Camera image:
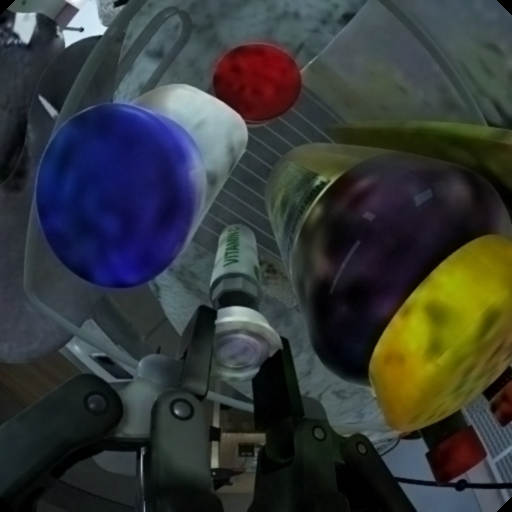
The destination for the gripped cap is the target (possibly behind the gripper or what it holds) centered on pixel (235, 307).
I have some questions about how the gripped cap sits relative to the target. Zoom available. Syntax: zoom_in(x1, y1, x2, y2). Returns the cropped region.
zoom_in(180, 250, 320, 390)
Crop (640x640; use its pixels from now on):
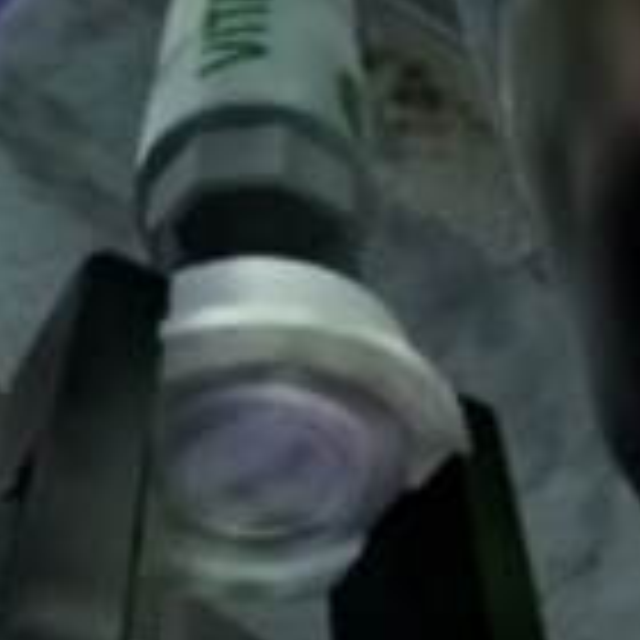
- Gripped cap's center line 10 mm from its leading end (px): (258, 457)
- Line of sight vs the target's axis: 39 deg
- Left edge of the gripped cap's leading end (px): (98, 378)
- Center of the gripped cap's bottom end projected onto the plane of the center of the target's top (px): (257, 250)
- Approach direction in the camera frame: [-0.06, -0.45, 0.89]
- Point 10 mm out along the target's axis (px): (253, 325)
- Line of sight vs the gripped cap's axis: 41 deg
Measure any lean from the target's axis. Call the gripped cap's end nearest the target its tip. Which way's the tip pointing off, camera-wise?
Away from the camera.
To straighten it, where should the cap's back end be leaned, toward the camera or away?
It should be leaned away from the camera.
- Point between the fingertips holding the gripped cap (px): (257, 394)
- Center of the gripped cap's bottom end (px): (255, 380)
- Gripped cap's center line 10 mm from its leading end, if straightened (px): (254, 462)
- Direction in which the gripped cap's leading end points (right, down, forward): [-0.09, -0.39, 0.91]
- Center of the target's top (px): (254, 262)
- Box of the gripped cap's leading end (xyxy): [99, 254, 411, 485]
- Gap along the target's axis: 19 mm
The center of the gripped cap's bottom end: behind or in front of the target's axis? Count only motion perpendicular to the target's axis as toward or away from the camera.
In front
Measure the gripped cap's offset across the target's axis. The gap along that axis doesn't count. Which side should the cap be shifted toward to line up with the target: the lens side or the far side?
the far side
